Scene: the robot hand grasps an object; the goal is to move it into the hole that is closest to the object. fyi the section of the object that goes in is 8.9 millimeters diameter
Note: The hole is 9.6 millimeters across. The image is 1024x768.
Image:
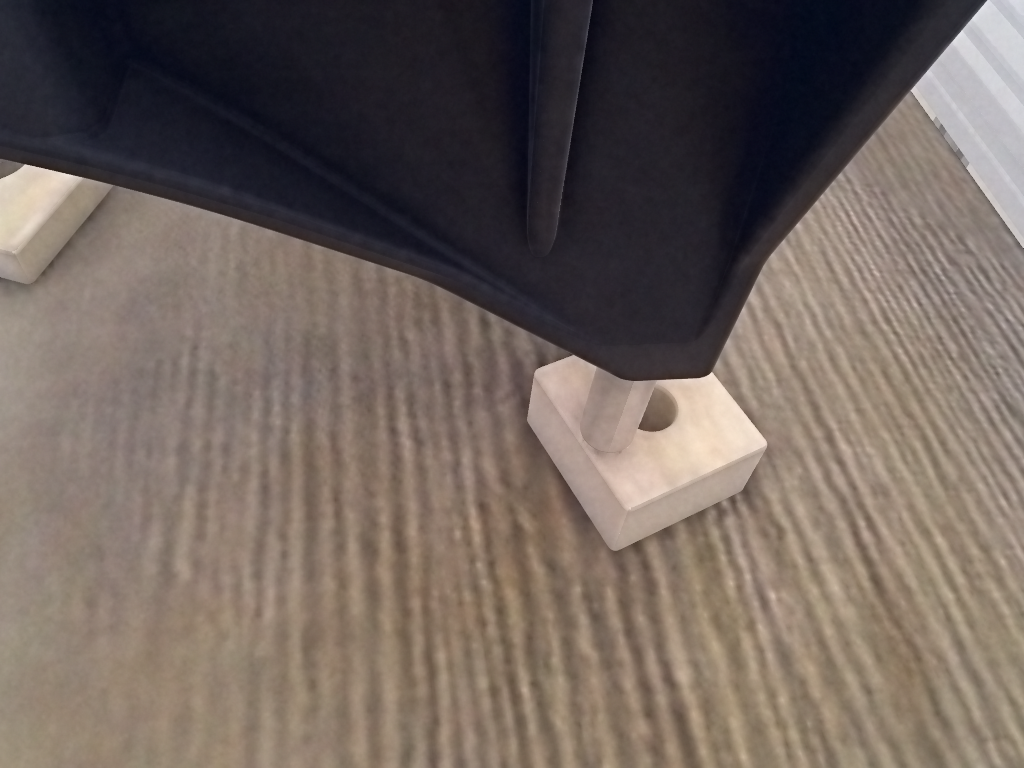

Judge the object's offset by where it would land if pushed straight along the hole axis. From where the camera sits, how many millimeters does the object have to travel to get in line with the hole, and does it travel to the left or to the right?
5.2 mm, to the right

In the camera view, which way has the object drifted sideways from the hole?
To the left

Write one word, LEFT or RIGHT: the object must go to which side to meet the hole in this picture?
RIGHT

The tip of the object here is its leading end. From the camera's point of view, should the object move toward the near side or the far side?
Toward the far side.

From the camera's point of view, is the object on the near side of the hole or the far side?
The near side.
